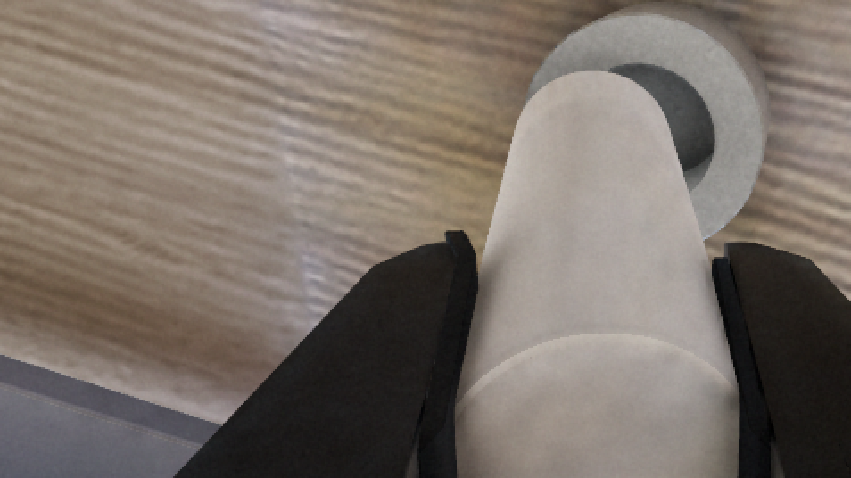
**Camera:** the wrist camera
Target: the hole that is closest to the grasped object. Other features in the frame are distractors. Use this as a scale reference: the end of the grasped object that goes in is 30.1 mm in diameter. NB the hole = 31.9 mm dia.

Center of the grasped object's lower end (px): [592, 146]
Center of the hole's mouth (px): [639, 137]
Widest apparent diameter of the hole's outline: 150 px
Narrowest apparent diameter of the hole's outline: 142 px
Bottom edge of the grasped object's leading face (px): [594, 218]
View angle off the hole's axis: 18°
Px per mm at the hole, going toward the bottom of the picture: 4.6
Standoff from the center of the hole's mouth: 18.8 mm
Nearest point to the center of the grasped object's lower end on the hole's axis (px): [621, 160]
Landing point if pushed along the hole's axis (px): [614, 124]
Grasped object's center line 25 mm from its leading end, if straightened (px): [555, 184]
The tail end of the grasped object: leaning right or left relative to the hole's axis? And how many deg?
14° right
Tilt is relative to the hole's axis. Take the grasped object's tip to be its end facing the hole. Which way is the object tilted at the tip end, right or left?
Left
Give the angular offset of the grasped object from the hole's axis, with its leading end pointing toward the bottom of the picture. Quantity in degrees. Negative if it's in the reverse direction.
-5
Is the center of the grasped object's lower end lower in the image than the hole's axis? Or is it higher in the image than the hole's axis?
Higher
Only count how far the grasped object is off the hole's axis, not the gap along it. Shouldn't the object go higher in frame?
No
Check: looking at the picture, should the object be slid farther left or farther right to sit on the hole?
Farther right
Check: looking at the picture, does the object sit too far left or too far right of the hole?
Too far left
